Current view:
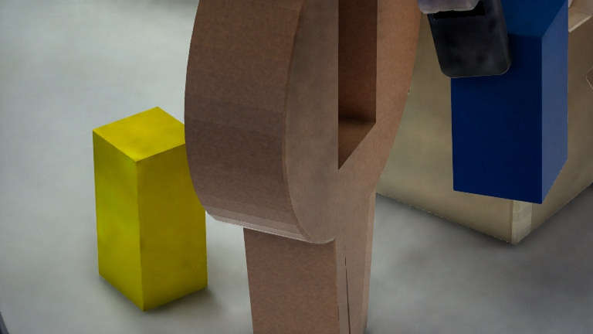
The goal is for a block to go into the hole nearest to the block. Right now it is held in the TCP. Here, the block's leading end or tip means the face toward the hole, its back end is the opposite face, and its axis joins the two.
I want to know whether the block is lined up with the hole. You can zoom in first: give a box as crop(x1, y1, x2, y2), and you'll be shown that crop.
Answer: crop(263, 0, 593, 330)
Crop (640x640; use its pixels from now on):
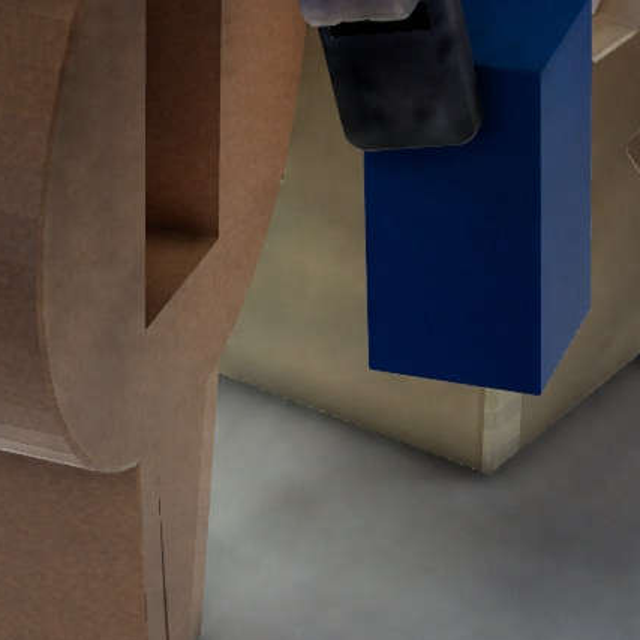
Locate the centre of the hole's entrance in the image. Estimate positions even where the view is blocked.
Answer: (183, 120)
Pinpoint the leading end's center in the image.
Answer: (392, 170)
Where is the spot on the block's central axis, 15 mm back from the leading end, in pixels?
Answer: (481, 183)
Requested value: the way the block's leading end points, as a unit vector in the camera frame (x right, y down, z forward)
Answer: [-0.93, -0.14, 0.34]
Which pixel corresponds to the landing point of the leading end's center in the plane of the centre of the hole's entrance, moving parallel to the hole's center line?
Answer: (179, 129)
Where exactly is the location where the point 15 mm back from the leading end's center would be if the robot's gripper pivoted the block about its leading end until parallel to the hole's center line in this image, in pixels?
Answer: (480, 188)
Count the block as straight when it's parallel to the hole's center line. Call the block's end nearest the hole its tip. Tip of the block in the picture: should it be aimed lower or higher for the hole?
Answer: higher
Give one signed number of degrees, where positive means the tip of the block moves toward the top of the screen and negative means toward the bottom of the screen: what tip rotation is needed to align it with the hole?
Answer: 3.0
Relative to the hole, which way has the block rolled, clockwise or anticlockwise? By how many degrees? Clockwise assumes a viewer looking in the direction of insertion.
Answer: 0.7° anticlockwise
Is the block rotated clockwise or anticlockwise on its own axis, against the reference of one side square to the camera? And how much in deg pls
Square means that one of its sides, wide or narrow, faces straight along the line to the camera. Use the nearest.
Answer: 30.0° anticlockwise
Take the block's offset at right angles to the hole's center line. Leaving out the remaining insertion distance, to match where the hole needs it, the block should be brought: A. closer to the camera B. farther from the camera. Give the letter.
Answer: B
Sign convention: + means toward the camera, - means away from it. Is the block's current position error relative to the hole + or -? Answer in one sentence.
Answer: The error is +.
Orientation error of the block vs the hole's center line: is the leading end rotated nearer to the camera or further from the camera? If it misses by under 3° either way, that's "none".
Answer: none
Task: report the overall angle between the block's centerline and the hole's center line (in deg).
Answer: 3.0
